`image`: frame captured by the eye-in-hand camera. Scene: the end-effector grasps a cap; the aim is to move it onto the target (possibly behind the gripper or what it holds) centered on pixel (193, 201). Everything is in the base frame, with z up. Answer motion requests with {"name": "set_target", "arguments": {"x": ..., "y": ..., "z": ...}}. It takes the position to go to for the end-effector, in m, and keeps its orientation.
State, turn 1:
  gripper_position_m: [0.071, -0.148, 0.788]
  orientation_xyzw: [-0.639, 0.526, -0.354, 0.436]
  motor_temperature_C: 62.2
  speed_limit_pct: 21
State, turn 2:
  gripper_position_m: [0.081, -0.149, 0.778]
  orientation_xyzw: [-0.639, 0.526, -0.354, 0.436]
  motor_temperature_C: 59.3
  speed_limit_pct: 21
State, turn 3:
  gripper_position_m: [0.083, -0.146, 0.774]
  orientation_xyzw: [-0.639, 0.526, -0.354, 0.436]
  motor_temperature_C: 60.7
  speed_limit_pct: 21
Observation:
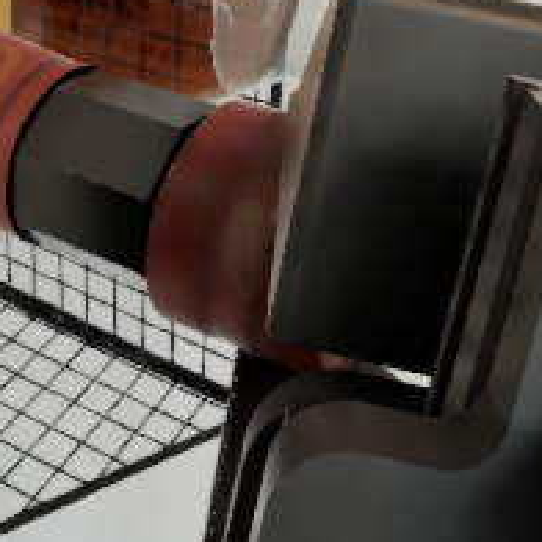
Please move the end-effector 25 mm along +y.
{"name": "set_target", "arguments": {"x": 0.083, "y": -0.121, "z": 0.774}}
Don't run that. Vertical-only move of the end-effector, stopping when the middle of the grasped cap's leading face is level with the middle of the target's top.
{"name": "set_target", "arguments": {"x": 0.083, "y": -0.146, "z": 0.774}}
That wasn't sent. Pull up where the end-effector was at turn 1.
[0.071, -0.148, 0.788]
